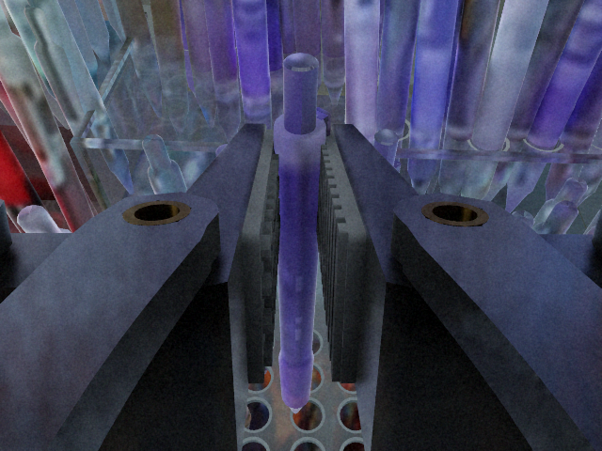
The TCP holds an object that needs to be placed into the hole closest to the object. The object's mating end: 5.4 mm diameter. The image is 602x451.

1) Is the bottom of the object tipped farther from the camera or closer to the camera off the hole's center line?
closer
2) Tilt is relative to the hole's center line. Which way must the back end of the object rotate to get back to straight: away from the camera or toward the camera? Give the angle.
Toward the camera, 5°
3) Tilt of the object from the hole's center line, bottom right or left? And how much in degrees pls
1° left
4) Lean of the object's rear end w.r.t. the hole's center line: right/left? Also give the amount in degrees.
1° right
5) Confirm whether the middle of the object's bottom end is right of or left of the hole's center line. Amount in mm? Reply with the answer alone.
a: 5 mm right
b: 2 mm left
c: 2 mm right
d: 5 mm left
d
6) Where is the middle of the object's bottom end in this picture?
x=295, y=412
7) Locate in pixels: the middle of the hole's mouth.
x=307, y=414
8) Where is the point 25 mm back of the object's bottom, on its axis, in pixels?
x=295, y=383
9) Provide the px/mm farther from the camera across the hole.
2.6
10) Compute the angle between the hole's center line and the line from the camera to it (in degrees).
17
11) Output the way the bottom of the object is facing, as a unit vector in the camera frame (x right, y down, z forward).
[-0.01, 0.69, 0.73]
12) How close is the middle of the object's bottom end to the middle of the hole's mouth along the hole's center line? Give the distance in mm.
1 mm
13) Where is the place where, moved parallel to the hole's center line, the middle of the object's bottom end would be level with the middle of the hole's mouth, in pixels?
x=295, y=412
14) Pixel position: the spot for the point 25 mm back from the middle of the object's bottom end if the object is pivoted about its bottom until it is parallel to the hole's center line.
x=294, y=389
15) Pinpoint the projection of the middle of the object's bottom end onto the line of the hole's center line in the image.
x=307, y=414
